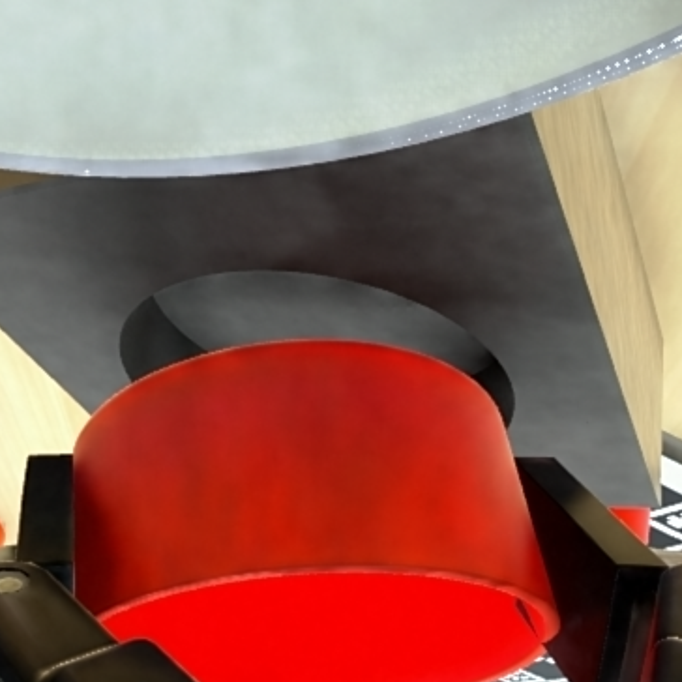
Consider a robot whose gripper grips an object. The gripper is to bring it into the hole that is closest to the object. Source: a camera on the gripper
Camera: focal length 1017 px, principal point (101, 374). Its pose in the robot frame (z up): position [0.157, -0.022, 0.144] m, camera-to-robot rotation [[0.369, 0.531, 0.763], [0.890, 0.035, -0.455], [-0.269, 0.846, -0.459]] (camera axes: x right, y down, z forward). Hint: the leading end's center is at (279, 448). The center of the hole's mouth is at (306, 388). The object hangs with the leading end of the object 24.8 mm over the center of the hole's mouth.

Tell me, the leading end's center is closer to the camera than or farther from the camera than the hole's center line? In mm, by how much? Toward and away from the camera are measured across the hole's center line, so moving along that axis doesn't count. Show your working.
Leading end at (279, 448), hole at (306, 388)
Gap along the axis ≈ 24.8 mm
Pushed straight in, it lands at (305, 327)
Its miss has a component of 59.8 px closer to the camera
Scale that way ≈ 2.73 px/mm
Offset = 59.8 / 2.73 = 21.9 mm
=> closer, 21.9 mm

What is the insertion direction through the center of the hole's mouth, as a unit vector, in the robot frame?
[0.00, 0.00, -1.00]

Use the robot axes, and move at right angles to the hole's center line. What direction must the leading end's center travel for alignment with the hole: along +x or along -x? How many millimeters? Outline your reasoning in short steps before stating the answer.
Move right ≈ 2.5 mm, along [0.32, 0.95, 0.00]
Move farther from the camera ≈ 21.9 mm, along [0.95, -0.32, 0.00]
x: 2.5 × 0.32 + 21.9 × 0.95 = 21.6 mm
=> +x, 21.6 mm

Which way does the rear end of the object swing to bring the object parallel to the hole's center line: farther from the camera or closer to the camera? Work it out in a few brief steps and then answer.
If it were straight, the object would be seen about 64° from end-on
It's seen about 62° from end-on
Its rear end leans 64 - 62 = 2° closer to the camera, so its leading end points farther from the camera
=> farther

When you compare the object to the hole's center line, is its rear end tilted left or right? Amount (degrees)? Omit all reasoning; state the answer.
right, 16°

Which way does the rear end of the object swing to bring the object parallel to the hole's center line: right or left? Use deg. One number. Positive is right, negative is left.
-16

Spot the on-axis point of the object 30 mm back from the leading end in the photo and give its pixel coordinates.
(298, 621)

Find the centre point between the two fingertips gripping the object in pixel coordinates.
(278, 491)

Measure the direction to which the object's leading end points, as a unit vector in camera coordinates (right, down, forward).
[-0.01, -0.85, 0.53]

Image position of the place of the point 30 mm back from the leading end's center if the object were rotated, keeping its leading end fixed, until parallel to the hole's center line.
(243, 618)
